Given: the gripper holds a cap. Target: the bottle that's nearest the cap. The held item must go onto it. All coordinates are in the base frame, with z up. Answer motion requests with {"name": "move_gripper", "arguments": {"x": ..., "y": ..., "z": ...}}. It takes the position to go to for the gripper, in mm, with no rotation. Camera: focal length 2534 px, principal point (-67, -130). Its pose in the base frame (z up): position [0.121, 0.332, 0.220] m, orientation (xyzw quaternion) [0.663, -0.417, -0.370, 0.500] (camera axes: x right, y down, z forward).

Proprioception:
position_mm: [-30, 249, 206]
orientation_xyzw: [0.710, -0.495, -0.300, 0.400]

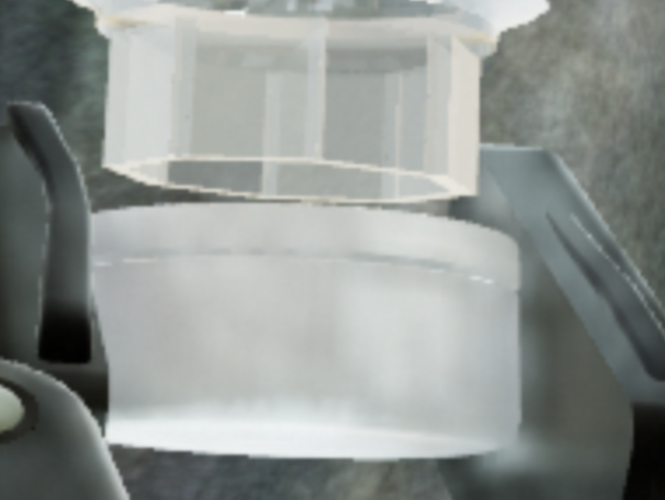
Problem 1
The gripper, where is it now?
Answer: [-30, 249, 206]

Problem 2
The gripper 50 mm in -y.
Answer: {"name": "move_gripper", "arguments": {"x": -30, "y": 199, "z": 206}}
